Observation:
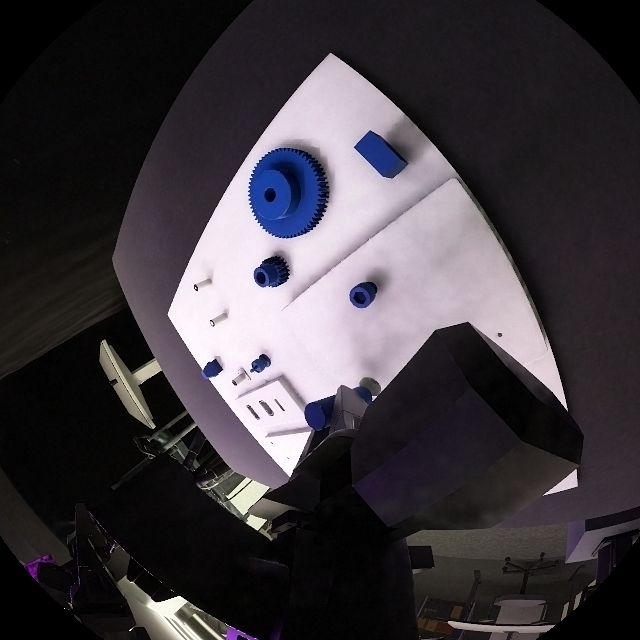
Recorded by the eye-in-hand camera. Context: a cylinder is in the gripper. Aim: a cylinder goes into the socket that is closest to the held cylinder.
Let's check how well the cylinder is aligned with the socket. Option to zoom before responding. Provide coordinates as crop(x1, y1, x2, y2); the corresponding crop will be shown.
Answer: crop(280, 360, 430, 510)
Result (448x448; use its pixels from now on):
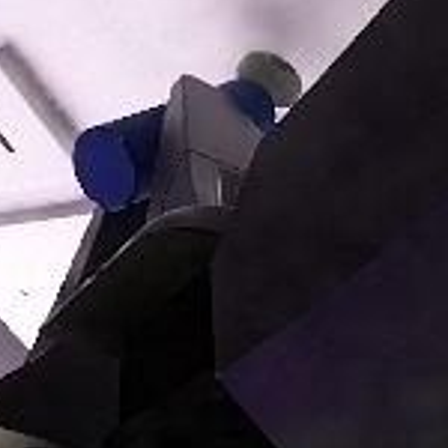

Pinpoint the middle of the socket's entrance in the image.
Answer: (268, 80)

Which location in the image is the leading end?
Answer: (246, 111)

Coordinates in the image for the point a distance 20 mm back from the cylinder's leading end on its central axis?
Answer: (196, 132)

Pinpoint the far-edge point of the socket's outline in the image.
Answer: (255, 100)

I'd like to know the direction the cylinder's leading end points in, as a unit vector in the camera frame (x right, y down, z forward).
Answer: [0.65, 0.01, 0.76]

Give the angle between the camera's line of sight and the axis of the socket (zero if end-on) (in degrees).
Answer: 45°

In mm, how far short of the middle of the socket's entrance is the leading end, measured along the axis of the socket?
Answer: 12.4 mm

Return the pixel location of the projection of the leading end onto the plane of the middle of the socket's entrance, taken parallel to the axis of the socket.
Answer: (268, 79)

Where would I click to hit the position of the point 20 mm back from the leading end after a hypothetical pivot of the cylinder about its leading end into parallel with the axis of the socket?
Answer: (206, 169)

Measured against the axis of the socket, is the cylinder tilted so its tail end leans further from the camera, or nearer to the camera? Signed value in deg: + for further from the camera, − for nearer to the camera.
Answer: -18

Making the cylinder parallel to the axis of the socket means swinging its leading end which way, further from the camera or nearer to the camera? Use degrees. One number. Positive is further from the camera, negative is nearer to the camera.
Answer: -18

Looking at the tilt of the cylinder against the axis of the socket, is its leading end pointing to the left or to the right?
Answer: right

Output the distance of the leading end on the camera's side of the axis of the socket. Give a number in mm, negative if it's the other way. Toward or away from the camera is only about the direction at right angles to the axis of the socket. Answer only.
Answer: 0.2
